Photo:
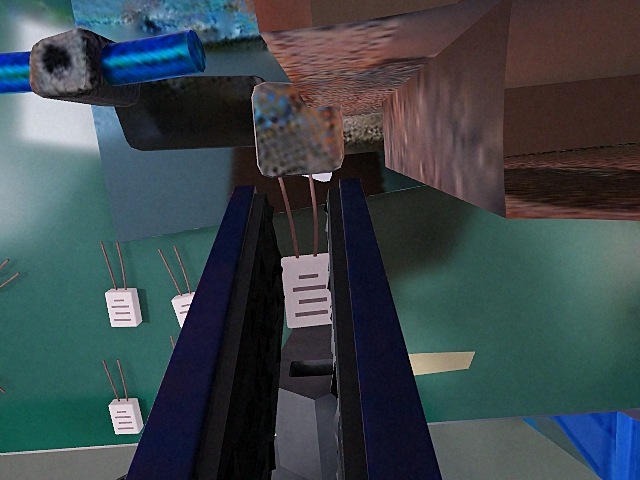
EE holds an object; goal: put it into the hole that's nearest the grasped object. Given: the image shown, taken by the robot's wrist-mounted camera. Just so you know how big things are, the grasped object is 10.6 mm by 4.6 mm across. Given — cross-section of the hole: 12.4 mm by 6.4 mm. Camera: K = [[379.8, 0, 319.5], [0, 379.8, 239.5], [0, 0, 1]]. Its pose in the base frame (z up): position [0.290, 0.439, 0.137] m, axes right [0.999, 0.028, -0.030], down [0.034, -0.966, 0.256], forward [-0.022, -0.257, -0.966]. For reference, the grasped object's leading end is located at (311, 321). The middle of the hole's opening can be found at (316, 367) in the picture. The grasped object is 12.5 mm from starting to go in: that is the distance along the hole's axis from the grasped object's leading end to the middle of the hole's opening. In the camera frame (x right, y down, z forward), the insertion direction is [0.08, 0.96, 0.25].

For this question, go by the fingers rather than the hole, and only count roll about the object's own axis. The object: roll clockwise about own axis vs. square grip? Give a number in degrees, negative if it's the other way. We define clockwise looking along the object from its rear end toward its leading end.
-6.6
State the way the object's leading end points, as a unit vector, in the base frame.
[0.10, -1.00, 0.00]
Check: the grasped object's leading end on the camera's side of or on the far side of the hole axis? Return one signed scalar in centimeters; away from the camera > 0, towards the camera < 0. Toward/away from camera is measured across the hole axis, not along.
-0.21
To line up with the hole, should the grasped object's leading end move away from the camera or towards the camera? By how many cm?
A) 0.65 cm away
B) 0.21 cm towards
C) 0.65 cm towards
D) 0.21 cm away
D
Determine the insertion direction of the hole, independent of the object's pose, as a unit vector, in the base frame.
[0.11, -0.99, 0.00]
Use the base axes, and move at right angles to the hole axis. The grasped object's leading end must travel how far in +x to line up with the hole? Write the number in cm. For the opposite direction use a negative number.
-0.01
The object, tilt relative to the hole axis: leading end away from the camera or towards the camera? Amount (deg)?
0.3° away
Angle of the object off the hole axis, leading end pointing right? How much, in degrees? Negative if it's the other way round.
-0.4
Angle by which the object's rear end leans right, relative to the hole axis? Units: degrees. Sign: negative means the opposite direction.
0.4
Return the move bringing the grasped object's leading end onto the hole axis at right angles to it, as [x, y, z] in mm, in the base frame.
[-0.1, 0.0, -2.1]
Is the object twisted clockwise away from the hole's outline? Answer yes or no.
No
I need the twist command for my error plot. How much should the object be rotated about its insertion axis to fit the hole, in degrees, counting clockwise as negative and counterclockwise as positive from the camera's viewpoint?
-7.1°
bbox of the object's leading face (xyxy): [287, 314, 337, 329]
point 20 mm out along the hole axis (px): (309, 286)
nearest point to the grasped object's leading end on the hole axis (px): (311, 317)
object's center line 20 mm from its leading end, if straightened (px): (303, 232)
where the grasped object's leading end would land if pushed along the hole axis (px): (316, 372)
